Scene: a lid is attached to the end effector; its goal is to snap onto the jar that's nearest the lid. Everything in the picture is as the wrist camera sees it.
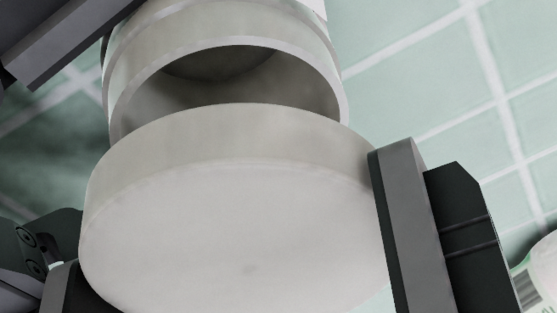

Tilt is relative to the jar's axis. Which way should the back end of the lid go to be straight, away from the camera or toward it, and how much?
Toward the camera, 2 degrees.
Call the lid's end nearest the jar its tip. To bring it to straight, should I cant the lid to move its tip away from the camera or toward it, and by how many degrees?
Tip away from the camera, 2°
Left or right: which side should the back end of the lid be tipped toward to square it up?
Right
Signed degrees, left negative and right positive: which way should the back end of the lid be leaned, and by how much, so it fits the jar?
+7°
